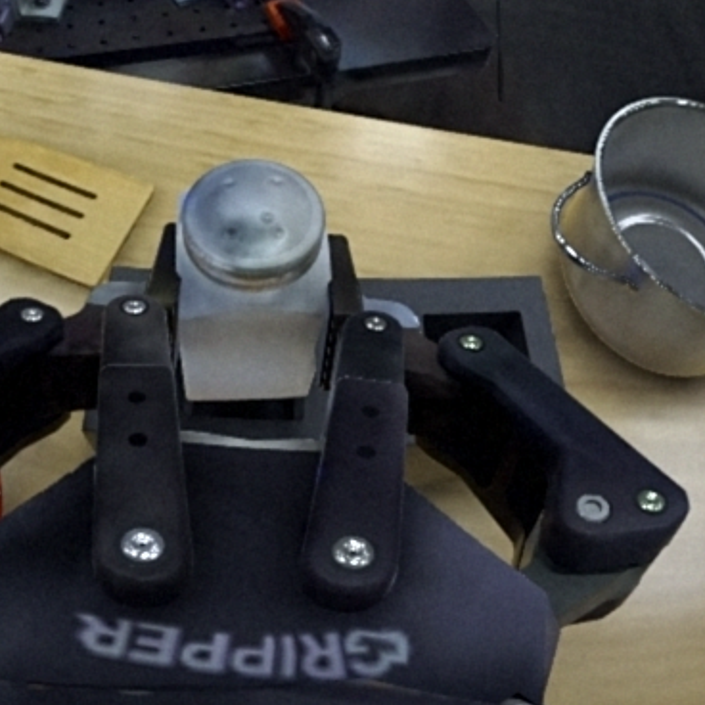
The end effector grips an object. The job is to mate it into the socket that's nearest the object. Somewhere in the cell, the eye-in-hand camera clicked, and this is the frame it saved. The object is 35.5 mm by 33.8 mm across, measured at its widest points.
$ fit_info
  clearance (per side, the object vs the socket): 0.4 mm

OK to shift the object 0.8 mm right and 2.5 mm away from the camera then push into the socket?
No. That move goes the wrong way. Roll the object 5° clockwise, as seen from its tail end. Shift the object 0.8 mm right and 2.5 mm toward the camera. Then guide it straight in.

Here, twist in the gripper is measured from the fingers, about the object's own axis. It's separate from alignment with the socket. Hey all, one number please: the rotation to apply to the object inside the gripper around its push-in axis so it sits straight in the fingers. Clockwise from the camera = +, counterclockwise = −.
6°

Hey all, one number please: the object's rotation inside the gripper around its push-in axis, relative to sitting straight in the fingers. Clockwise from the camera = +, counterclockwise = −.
-6°

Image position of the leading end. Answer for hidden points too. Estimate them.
(245, 344)

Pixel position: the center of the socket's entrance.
(246, 363)

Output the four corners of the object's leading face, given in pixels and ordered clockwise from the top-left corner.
(187, 293), (297, 290), (308, 397), (186, 401)

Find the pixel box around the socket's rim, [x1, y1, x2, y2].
[183, 308, 304, 420]

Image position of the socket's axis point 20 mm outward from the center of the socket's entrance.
(248, 334)

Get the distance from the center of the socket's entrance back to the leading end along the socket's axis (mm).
8.2

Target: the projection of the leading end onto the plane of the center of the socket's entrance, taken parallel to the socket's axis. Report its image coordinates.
(244, 355)
